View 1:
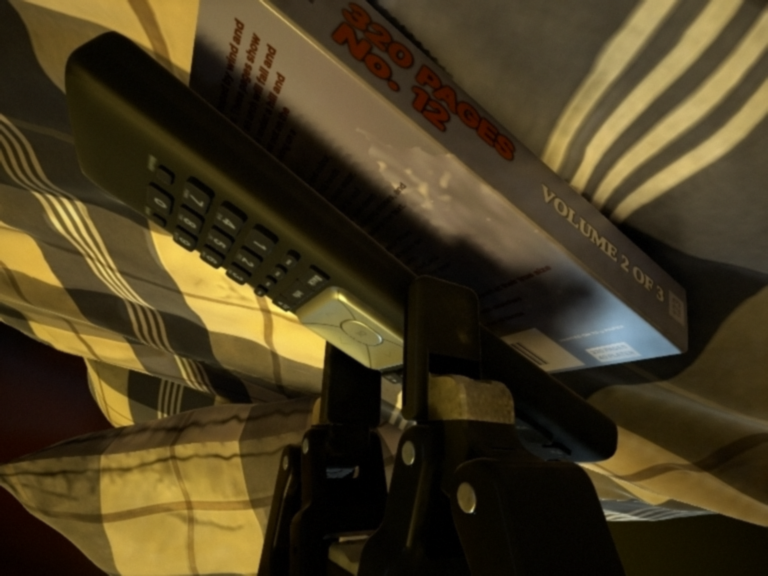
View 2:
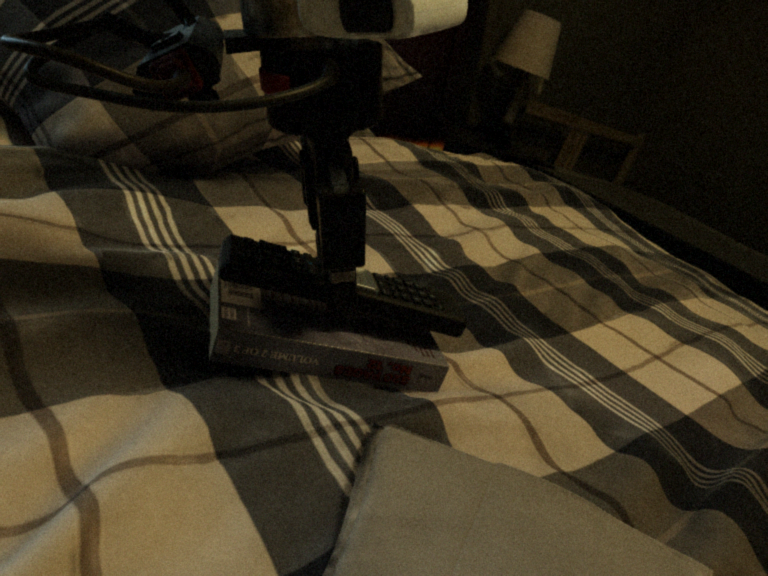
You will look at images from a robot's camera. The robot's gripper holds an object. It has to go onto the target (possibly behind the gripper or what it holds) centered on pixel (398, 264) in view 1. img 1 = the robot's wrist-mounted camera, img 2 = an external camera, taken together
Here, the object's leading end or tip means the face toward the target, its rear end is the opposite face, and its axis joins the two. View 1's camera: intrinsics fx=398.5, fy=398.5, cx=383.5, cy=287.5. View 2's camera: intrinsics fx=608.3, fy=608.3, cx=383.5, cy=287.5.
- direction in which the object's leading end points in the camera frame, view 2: [-0.36, 0.85, 0.37]
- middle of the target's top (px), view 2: [330, 310]
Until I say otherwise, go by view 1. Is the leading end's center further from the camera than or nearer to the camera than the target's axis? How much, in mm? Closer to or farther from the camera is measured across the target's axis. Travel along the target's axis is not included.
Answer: 7.3 mm nearer
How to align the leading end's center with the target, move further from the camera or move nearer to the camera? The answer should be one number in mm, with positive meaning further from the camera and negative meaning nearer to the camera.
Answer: +7.3
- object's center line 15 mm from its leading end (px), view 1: [367, 320]
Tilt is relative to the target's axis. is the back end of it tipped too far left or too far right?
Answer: left
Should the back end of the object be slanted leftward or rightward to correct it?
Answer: It should be slanted rightward.
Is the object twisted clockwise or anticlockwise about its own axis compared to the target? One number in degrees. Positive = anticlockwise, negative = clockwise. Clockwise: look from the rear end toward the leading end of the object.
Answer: -2.0
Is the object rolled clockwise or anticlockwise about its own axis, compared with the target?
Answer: clockwise
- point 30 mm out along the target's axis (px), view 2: [342, 276]
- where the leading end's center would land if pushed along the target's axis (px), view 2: [336, 315]
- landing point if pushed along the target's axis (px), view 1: [399, 252]
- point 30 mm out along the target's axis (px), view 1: [368, 332]
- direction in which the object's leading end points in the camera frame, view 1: [0.38, -0.77, 0.52]
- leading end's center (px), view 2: [342, 299]
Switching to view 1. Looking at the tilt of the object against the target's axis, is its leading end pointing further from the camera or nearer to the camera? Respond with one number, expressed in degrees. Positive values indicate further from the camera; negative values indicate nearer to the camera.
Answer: +0.7
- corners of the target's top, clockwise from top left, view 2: [217, 257], [411, 298], [450, 367], [217, 327]
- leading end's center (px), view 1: [384, 284]
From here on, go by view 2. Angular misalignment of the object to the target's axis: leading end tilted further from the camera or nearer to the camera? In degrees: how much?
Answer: 0.4° nearer
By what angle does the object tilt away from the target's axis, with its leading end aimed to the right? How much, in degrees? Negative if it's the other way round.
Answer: -1.8
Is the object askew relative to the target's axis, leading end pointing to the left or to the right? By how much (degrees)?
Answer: 1.8° left
